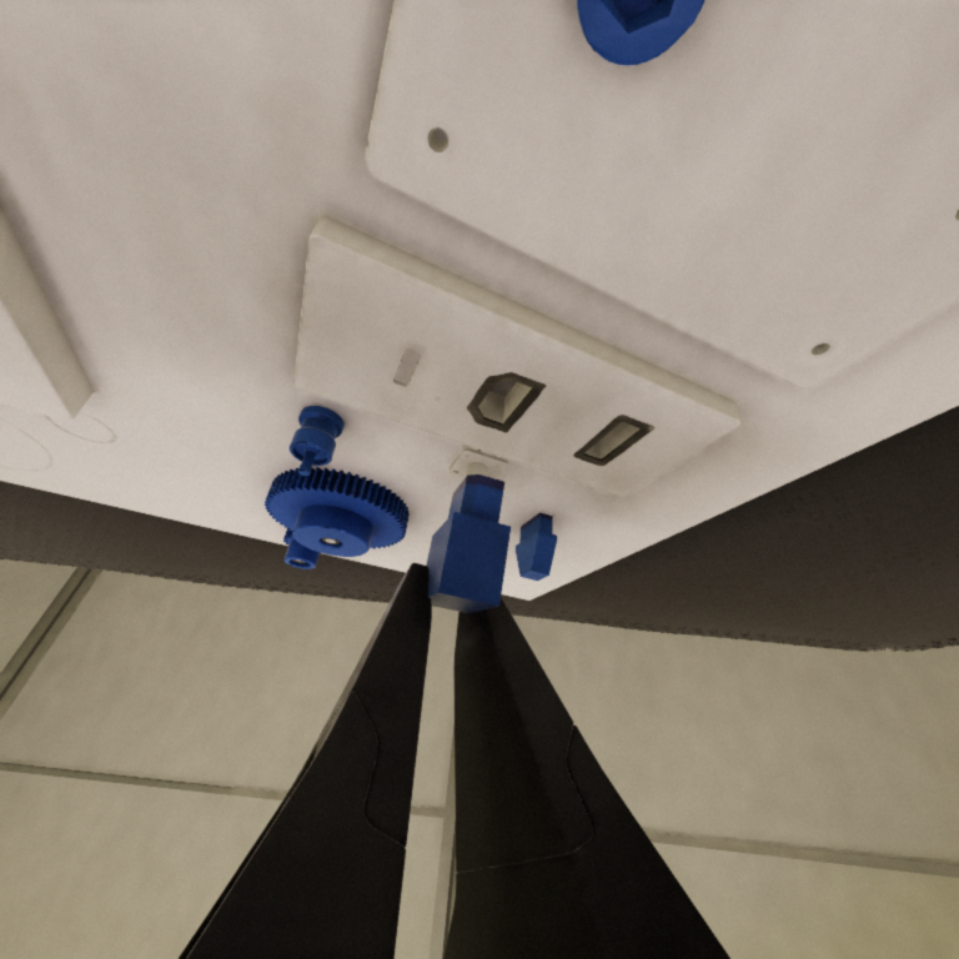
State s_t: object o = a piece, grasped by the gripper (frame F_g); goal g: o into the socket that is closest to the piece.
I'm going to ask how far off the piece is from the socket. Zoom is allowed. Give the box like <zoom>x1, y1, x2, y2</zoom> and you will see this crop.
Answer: <zoom>290, 250, 670, 630</zoom>
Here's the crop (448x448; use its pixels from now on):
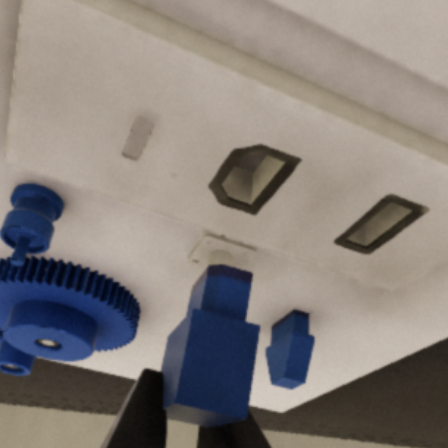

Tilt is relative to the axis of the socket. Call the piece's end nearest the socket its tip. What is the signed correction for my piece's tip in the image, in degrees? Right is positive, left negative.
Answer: -4°

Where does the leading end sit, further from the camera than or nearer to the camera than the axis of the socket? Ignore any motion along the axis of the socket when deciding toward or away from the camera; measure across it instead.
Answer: Nearer

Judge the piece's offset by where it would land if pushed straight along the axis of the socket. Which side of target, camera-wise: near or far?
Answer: Near.

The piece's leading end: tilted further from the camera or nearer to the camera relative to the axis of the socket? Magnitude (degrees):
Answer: 8 deg nearer

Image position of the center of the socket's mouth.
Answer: (249, 179)

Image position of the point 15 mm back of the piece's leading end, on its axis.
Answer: (205, 356)

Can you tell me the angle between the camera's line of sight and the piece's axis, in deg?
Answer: 68

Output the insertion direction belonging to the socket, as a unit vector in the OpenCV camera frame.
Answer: [0.09, -0.85, 0.52]

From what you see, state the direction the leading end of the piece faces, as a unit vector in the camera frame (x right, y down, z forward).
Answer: [0.17, -0.90, 0.40]

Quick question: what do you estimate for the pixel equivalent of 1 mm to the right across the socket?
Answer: 4.2

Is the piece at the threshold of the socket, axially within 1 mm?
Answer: No

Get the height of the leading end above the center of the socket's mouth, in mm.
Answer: 32.1

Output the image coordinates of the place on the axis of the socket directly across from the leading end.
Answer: (239, 299)

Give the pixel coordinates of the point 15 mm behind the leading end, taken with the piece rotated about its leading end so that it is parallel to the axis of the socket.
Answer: (211, 353)

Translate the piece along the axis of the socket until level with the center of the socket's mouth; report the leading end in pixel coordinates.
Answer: (233, 159)

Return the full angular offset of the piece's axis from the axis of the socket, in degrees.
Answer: 9
